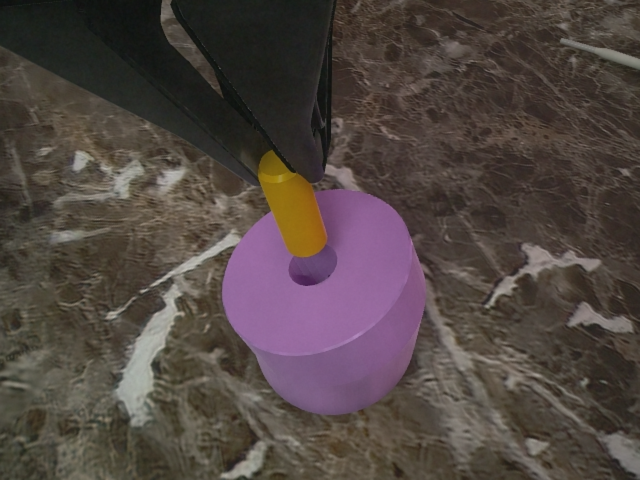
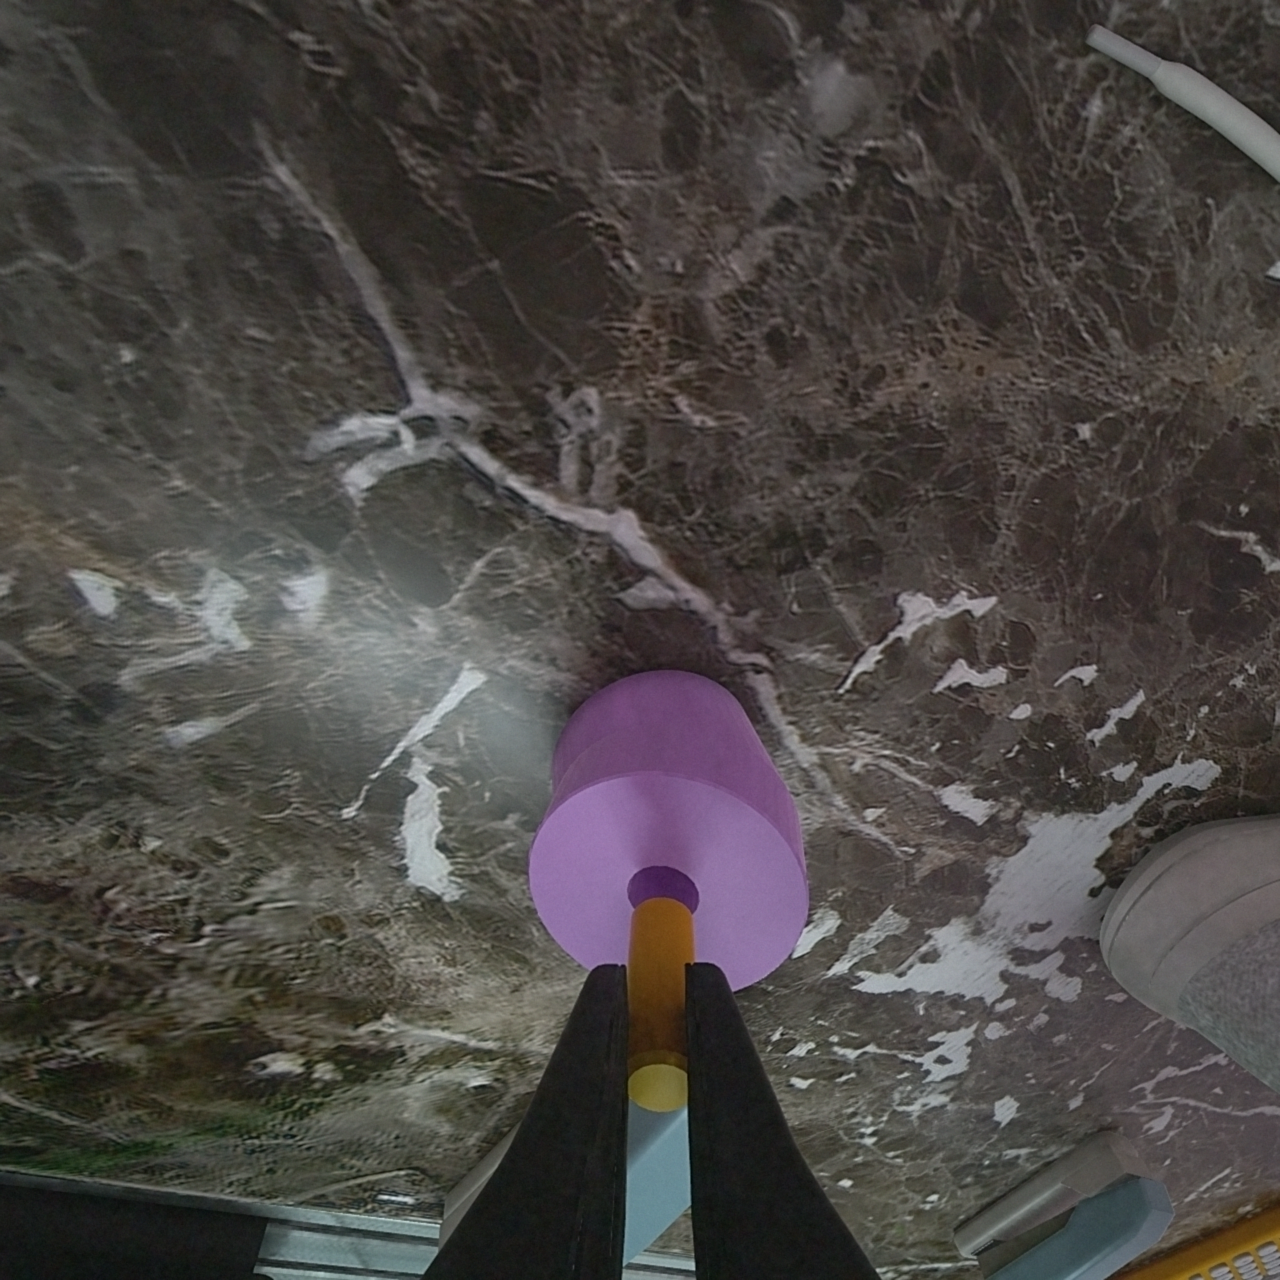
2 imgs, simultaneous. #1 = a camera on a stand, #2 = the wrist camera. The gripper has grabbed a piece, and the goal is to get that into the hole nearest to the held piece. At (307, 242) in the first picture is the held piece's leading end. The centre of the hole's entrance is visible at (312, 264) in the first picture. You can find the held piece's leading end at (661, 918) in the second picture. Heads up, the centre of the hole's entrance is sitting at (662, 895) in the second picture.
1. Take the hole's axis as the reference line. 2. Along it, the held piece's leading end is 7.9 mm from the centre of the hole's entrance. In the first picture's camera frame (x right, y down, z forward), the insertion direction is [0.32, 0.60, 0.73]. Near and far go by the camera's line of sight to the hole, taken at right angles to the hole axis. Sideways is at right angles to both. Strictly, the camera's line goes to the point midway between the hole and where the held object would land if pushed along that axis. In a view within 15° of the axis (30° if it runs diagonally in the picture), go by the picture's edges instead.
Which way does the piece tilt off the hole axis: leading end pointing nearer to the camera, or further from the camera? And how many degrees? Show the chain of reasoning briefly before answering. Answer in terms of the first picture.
If it were straight, the piece would be seen about 43° from end-on
It's seen about 41° from end-on
Its back end leans 43 - 41 = 2° nearer to the camera, so its leading end points further from the camera
Answer: further, 2 degrees

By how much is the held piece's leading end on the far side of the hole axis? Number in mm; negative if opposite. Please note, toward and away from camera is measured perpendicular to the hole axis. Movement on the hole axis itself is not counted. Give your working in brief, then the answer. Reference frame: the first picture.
The first picture: leading end at (307, 242), hole at (312, 264)
The second picture: leading end at (661, 918), hole at (662, 895)
Let g be the gap along the axis, d the offset away from the first picture's camera, and s the offset to the right in the first picture
s ≈ 1.7 mm
In the first picture it looks 6.0 mm out along the axis: 0.66 g + 0.75 d - 0.01 s = 6.0
In the second picture it looks 4.0 mm out along the axis: 0.69 g - 0.54 d - 0.49 s = 4.0
Solving: g = 7.9 mm, d = 1.1 mm
Answer: 1.1

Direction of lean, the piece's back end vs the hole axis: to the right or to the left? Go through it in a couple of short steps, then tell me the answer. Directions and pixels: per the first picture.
Leading end at (307, 242)
30 mm back along its center line: (280, 167)
If it were straight, that would be at (266, 169)
The difference has a component of 13.6 px to the right
At about 4.1 px/mm, that's 13.6 / 4.1 = 3.3 mm
Its back end leans asin(3.3 / 30) = 6° that way, so its leading end points to the left
Answer: right
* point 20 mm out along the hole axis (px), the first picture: (287, 221)
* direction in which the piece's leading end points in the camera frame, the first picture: [0.20, 0.61, 0.76]
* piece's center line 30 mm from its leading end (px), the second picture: (660, 1074)
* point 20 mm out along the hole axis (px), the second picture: (648, 979)
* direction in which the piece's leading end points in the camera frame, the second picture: [0.04, -0.33, 0.94]
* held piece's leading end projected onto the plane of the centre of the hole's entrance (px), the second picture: (666, 888)
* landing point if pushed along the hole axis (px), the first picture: (316, 258)

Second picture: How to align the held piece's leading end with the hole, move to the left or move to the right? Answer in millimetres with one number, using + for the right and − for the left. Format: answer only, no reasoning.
-0.6

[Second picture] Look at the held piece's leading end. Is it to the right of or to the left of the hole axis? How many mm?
right, 0.6 mm

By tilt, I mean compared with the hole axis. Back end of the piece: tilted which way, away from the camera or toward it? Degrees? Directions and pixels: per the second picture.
Toward the camera, 2°

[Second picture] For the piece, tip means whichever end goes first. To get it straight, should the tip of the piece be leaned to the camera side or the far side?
Lean it 2° to the camera side.
